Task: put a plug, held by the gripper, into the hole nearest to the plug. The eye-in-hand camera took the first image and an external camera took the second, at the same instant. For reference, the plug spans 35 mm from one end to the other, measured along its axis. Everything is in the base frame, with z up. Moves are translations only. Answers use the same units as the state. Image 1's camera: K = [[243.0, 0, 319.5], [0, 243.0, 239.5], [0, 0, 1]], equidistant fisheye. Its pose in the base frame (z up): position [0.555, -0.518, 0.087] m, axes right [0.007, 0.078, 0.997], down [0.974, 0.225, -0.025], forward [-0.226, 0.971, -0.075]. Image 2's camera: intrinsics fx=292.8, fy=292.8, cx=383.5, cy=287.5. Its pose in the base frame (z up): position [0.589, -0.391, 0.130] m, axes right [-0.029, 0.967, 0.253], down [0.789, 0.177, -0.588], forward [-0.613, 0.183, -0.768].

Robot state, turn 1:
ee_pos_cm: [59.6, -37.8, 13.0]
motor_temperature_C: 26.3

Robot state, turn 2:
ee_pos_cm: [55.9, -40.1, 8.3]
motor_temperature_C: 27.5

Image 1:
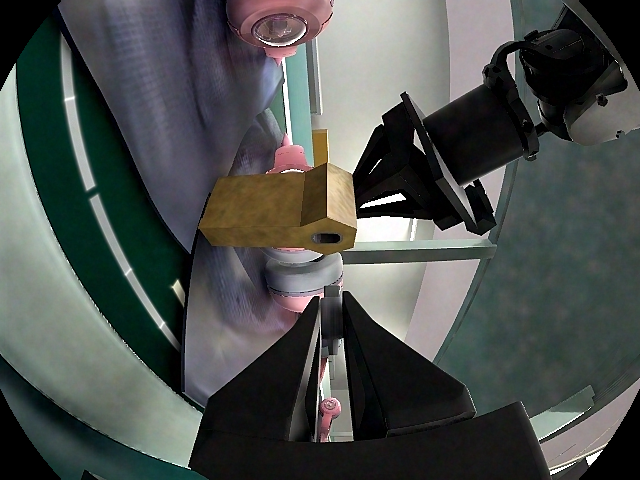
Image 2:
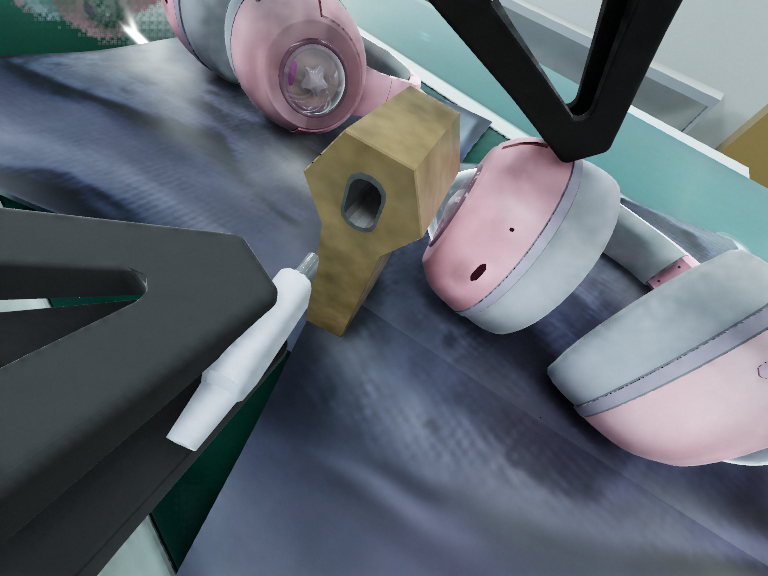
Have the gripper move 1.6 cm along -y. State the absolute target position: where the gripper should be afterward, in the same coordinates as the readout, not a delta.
[55.9, -41.7, 8.3]
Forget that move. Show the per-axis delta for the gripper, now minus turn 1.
[-3.7, -2.3, -4.7]
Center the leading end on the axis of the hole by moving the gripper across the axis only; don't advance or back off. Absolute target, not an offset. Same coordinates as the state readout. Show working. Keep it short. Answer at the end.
Now at [55.9, -40.1, 8.3]
Move by [-0.1, -0.2, -0.3]
x: 55.9 - 0.1 = 55.8
y: -40.1 - 0.2 = -40.3
z: 8.3 - 0.3 = 8.0
=> [55.8, -40.3, 8.0]
